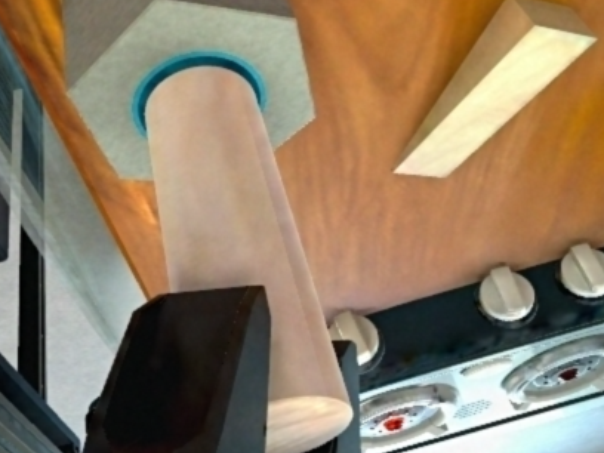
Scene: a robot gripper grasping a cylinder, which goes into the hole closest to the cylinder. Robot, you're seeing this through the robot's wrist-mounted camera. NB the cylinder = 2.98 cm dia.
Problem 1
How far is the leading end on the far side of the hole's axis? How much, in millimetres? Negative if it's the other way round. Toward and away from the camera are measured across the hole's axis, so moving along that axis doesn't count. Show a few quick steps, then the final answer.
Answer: Leading end at (201, 110), hole at (200, 106)
Gap along the axis ≈ 5.8 mm
Pushed straight in, it lands at (197, 96)
Its miss has a component of 10.9 px to the near side
Scale that way ≈ 2.79 px/mm
Offset = 10.9 / 2.79 = 3.9 mm
Answer: -3.9
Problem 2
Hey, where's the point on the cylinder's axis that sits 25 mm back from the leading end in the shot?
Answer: (216, 179)
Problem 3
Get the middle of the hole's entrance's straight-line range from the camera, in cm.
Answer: 18.3 cm
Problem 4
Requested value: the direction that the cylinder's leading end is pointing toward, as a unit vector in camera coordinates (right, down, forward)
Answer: [-0.20, -0.76, 0.61]
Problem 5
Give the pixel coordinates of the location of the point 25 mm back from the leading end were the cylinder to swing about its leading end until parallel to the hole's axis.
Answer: (217, 179)
